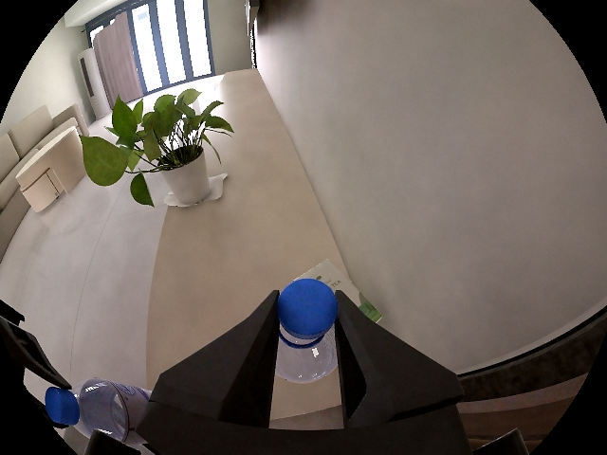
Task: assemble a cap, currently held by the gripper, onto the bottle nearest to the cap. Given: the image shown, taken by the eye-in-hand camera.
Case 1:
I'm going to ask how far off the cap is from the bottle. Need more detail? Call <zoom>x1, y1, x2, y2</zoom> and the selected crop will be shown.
<zoom>250, 260, 360, 370</zoom>
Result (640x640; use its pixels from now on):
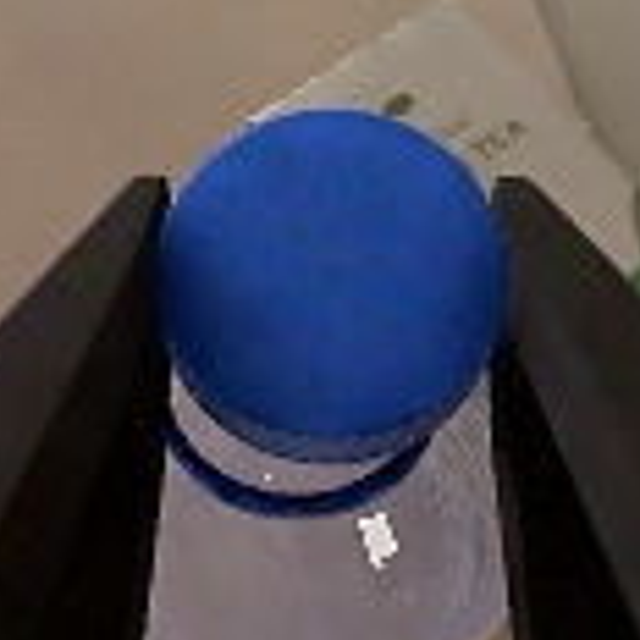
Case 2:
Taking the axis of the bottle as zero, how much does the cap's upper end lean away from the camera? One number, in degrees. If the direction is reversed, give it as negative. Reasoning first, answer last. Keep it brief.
Lower end at (329, 303)
10 mm back along its center line: (331, 273)
If it were straight, that would be at (331, 264)
The difference has a component of 9.2 px closer to the camera
At about 11.26 px/mm, that's 9.2 / 11.26 = 0.8 mm
Its upper end leans asin(0.8 / 10) = 5° that way, so its lower end points farther from the camera
Final answer: -5
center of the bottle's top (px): (296, 335)
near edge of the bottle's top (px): (294, 472)
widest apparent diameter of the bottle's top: 282 px
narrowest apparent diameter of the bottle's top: 258 px
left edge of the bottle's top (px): (154, 332)
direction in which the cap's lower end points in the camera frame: [0.00, 0.59, 0.80]
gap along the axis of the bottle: 4.1 mm
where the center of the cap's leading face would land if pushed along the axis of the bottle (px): (329, 318)
